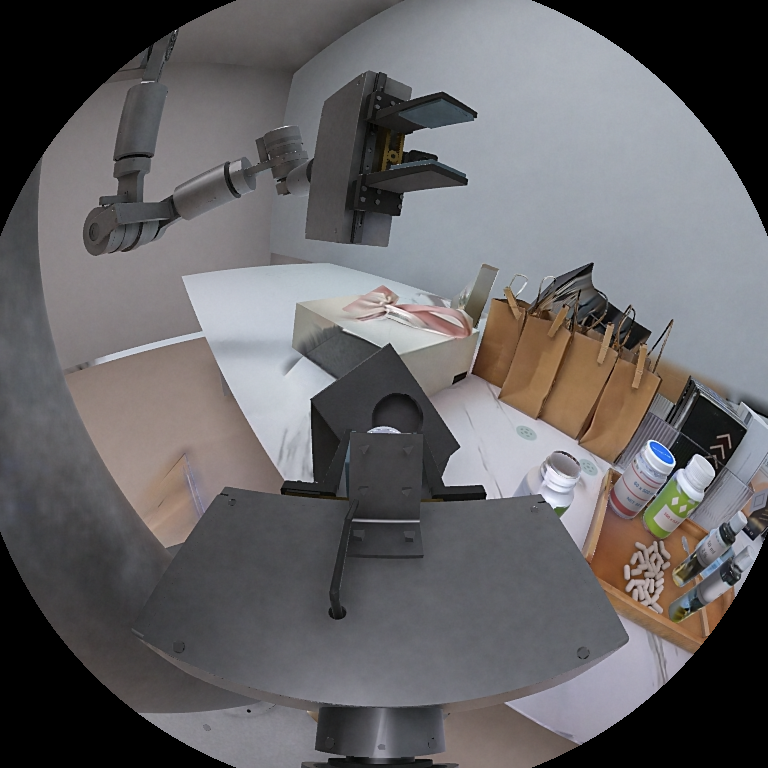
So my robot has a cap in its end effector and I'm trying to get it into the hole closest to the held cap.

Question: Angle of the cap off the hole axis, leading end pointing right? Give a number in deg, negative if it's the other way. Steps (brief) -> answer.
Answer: Leading end at (383, 452)
10 mm back along its center line: (383, 455)
If it were straight, that would be at (386, 455)
The difference has a component of 2.7 px left
At about 1.42 px/mm, that's 2.7 / 1.42 = 1.9 mm
Its tail end leans asin(1.9 / 10) = 11° that way, so its leading end points right
Answer: 11

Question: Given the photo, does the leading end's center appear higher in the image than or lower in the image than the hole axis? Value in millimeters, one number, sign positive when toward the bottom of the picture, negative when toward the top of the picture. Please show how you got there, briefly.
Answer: Leading end at (383, 452), hole at (398, 419)
Gap along the axis ≈ 7.3 mm
Pushed straight in, it lands at (381, 450)
Its miss has a component of 30.0 px toward the bottom of the picture
Scale that way ≈ 1.31 px/mm
Offset = 30.0 / 1.31 = 22.9 mm
Answer: 22.9
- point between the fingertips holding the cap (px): (383, 449)
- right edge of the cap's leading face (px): (409, 452)
